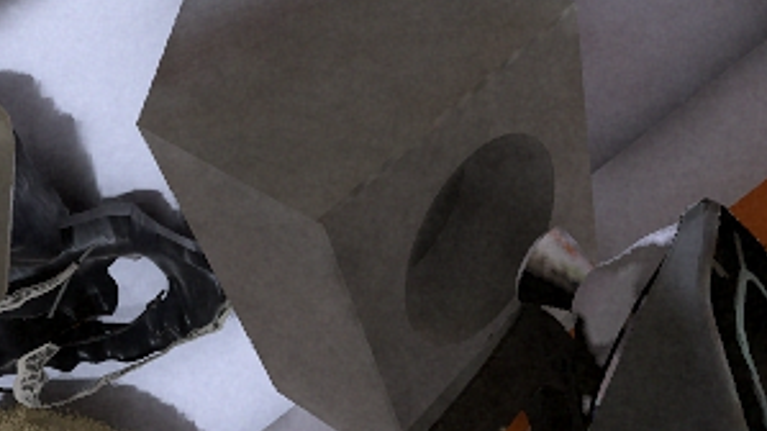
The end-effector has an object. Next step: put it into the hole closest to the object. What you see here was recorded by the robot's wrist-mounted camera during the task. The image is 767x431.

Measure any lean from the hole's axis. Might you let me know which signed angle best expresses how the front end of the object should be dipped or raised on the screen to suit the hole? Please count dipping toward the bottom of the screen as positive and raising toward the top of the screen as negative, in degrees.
+2°

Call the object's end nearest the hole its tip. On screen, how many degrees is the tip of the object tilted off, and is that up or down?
2°, up

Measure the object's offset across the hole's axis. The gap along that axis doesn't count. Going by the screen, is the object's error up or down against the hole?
The error is up on the screen.

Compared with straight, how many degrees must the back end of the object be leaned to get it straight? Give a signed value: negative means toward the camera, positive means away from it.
-7°

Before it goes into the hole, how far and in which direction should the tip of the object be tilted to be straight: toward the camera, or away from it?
7° away from the camera
